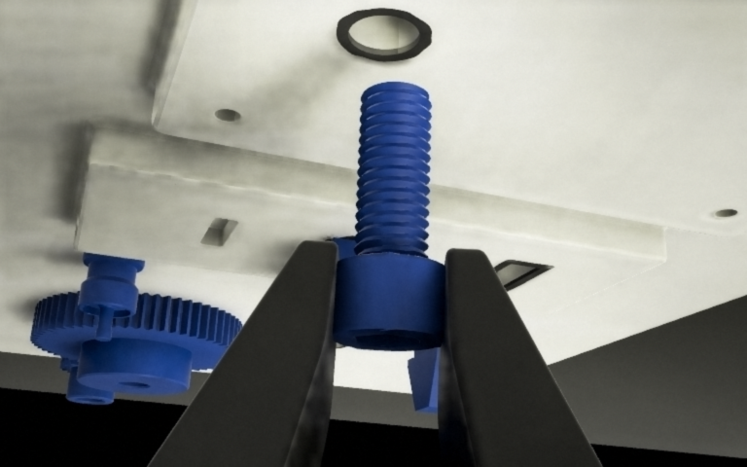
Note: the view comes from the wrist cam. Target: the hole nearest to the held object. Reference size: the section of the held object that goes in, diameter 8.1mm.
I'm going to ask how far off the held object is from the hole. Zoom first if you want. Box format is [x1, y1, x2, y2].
[220, 0, 680, 460]
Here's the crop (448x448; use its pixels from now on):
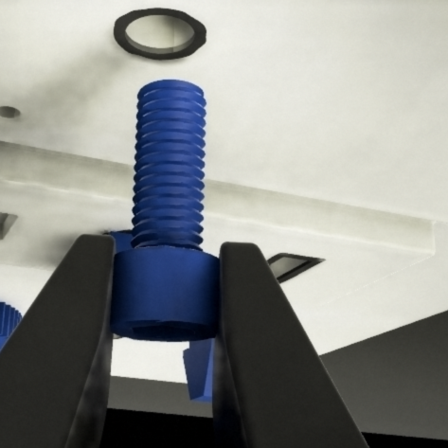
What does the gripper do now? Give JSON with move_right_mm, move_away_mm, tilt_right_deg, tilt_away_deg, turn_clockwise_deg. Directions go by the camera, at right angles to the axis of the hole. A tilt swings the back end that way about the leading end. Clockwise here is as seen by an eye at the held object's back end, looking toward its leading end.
{"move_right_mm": -1.7, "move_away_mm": 3.7, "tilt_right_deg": 0, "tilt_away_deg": -3, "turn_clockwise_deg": 0}
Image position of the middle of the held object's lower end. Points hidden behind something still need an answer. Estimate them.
(171, 95)
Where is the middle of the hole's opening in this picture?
(159, 34)
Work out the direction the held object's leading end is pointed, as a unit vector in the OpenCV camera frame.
[0.04, -0.96, 0.29]
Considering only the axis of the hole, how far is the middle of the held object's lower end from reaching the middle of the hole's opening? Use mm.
10.6 mm
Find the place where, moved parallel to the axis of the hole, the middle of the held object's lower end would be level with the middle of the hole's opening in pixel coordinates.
(174, 18)
